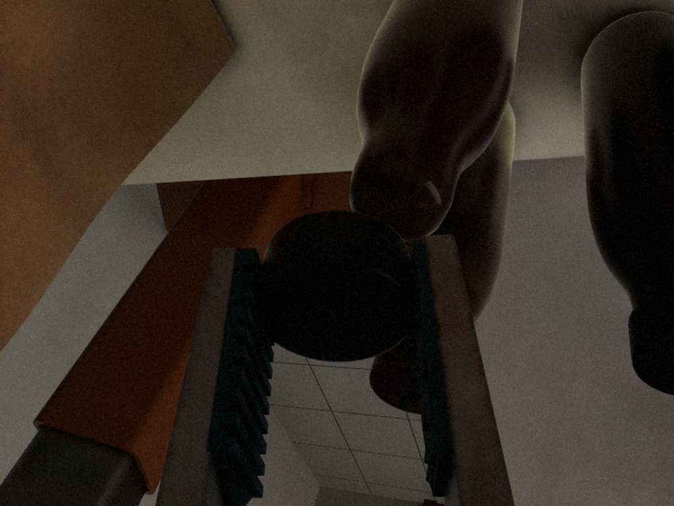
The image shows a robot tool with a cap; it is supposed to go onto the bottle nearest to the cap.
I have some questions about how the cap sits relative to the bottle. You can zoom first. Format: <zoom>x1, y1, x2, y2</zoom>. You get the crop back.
<zoom>180, 80, 460, 360</zoom>
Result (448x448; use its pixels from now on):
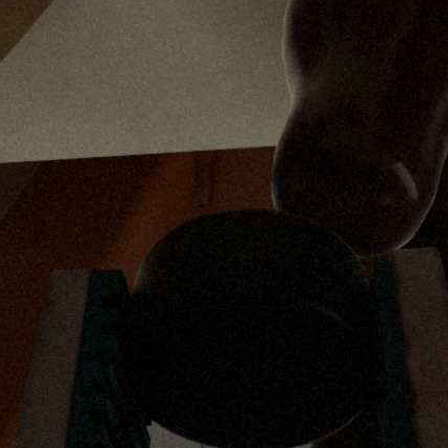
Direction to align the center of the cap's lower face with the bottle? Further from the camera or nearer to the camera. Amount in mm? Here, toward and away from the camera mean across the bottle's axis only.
4.0 mm further
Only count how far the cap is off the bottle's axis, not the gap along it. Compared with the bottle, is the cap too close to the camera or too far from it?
Too close
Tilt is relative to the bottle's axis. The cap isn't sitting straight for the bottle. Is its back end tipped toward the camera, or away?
Toward
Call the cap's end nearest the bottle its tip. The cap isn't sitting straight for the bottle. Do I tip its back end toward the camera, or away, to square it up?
Away
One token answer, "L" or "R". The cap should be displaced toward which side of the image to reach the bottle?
R
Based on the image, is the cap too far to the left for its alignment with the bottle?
Yes
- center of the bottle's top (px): (343, 209)
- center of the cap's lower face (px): (252, 294)
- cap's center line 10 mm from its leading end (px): (249, 351)
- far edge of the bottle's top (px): (325, 254)
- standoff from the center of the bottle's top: 26.9 mm
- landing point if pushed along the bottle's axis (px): (299, 173)
